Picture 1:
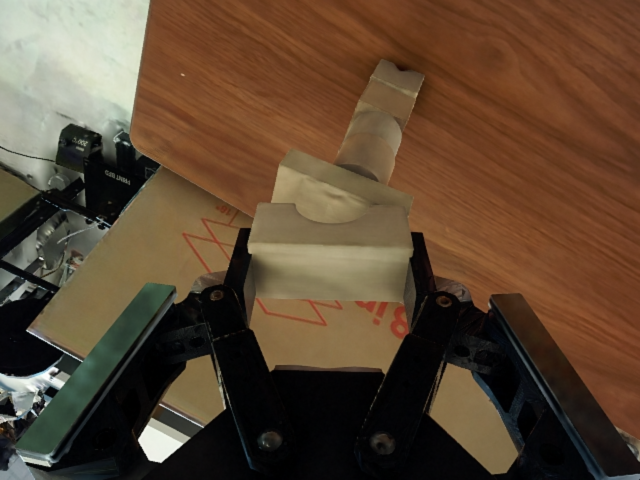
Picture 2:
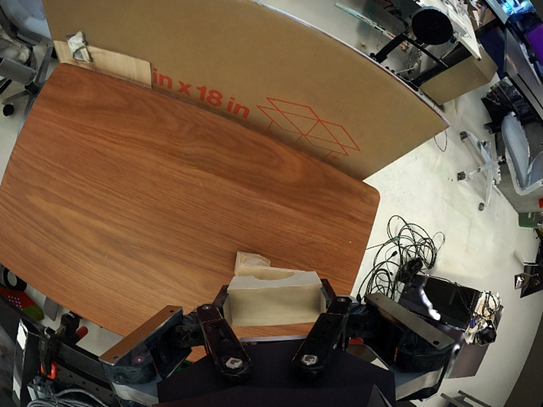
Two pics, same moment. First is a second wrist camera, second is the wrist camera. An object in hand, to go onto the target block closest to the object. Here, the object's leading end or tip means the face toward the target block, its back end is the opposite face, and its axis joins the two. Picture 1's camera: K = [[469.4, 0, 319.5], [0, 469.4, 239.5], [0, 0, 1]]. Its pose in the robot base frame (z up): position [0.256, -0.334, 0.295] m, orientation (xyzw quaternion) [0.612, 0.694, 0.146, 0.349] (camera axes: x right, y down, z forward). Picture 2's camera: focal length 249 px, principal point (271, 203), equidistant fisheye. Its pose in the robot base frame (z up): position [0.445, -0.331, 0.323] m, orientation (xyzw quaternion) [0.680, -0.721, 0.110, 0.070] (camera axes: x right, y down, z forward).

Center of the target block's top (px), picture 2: (273, 287)
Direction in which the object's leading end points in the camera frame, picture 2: [0.01, -0.02, 1.00]
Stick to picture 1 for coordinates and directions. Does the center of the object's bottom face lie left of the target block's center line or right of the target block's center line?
Right
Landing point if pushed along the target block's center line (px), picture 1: (338, 214)
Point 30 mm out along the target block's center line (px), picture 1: (313, 257)
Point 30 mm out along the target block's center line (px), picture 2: (285, 298)
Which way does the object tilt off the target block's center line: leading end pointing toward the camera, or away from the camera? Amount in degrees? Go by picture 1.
Away, 9°
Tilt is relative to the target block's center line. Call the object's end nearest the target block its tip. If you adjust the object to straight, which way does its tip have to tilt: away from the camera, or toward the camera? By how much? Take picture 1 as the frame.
Toward the camera, 9 degrees
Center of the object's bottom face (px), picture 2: (275, 291)
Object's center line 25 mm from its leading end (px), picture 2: (275, 304)
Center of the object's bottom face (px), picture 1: (331, 230)
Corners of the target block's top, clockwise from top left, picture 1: (278, 163), (409, 216), (387, 260), (268, 212)
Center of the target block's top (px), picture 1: (334, 213)
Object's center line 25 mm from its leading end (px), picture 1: (329, 269)
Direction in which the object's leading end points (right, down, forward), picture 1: [0.04, -0.61, 0.79]
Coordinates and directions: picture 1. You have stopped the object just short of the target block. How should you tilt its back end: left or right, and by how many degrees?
Left, 14°
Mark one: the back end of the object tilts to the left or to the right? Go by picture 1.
right
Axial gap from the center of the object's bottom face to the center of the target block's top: 12 mm
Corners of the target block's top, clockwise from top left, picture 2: (239, 265), (311, 273), (305, 306), (233, 300)
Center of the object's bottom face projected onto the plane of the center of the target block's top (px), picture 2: (271, 287)
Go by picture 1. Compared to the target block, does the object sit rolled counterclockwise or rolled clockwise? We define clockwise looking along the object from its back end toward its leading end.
Counterclockwise
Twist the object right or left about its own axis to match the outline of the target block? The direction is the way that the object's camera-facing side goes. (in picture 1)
Right
